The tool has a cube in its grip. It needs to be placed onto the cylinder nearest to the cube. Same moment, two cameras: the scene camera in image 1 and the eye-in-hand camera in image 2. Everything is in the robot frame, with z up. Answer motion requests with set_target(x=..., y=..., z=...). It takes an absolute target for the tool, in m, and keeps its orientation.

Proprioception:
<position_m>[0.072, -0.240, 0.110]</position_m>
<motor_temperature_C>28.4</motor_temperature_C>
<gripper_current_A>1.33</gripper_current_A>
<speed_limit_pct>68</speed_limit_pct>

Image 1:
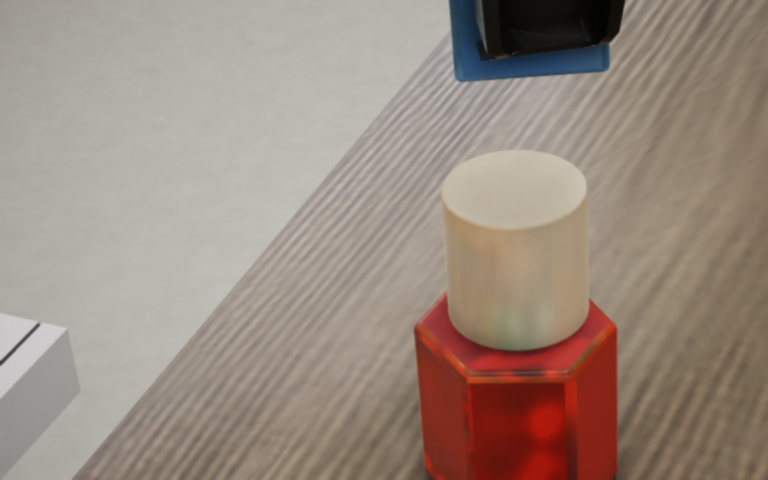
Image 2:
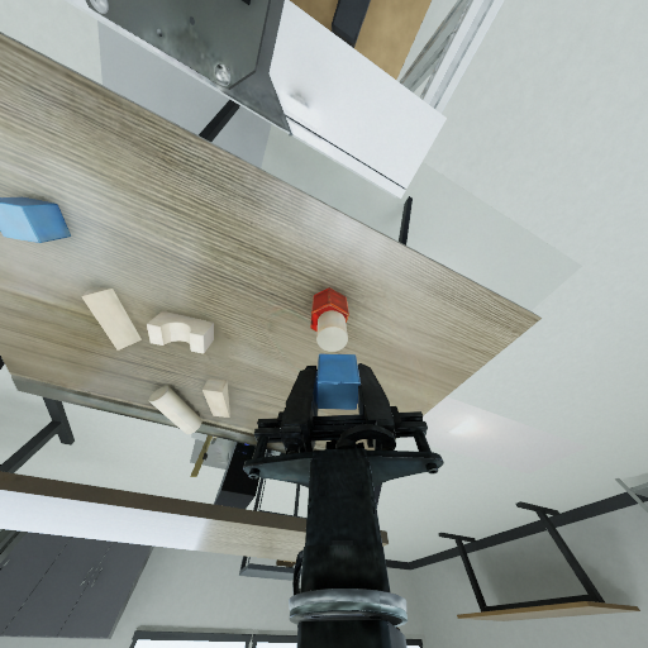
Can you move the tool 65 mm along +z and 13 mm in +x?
set_target(x=0.085, y=-0.240, z=0.175)
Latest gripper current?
1.33 A
